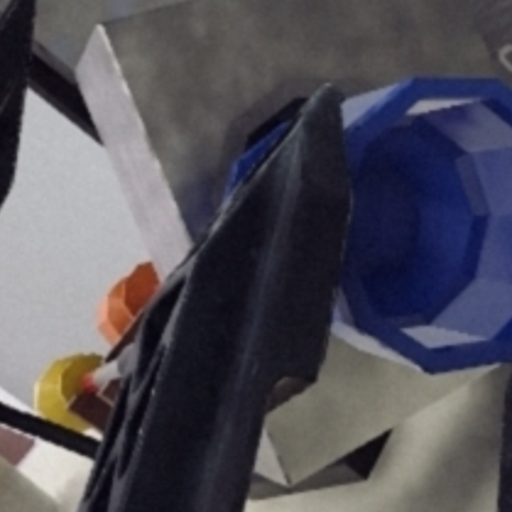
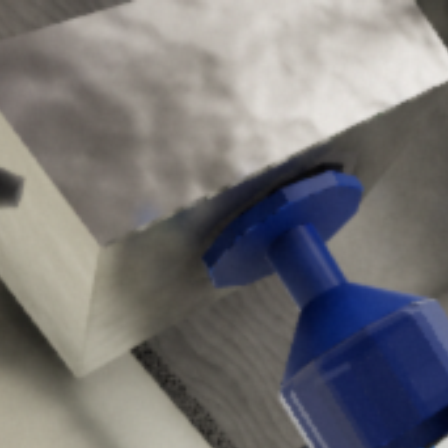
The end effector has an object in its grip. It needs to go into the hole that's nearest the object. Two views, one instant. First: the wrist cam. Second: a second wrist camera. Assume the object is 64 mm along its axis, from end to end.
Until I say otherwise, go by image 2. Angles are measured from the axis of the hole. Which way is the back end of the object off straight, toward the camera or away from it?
Toward the camera, by 5.1°.

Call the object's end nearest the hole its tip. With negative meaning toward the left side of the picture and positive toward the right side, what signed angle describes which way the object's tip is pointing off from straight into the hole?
+4.0°

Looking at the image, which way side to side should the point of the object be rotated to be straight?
Left

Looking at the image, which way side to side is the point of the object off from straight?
Right

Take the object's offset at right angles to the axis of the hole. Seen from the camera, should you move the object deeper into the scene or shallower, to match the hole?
Deeper

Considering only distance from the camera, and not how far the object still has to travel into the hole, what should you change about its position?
Move it farther from the camera
